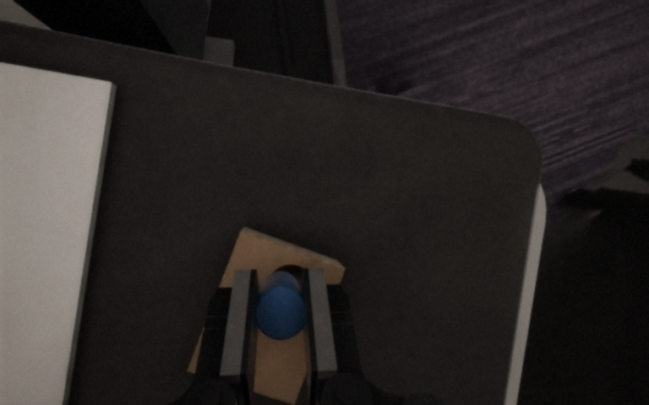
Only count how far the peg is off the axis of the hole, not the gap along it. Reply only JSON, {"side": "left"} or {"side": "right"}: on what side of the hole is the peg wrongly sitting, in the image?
{"side": "left"}

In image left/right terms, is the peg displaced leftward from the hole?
Yes

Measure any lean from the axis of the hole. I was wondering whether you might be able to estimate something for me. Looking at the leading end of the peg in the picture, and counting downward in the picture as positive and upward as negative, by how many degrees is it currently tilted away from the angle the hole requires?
+5°
